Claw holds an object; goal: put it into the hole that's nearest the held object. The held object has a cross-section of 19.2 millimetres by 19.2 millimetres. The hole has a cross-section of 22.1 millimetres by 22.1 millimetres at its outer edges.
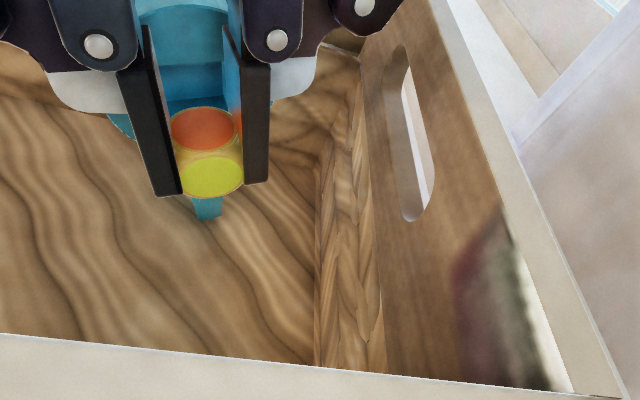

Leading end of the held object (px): (201,130)
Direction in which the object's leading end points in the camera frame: [-0.32, -0.78, 0.53]
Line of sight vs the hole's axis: 37.7°
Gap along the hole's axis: 18.9 mm
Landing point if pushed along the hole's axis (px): (189,91)
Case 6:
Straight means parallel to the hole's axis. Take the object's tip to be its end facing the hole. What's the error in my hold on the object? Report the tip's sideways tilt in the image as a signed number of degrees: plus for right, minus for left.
3.4°
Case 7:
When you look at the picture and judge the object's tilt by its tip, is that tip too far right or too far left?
The tip is too far right.
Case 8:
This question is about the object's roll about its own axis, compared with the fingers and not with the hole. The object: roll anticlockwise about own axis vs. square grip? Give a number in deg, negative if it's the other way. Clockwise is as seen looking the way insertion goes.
-0.4
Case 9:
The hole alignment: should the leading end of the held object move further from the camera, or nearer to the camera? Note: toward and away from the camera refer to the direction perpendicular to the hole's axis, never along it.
Further
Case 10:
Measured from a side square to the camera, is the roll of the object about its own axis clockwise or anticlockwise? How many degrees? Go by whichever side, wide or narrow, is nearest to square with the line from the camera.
Clockwise, 3.6°
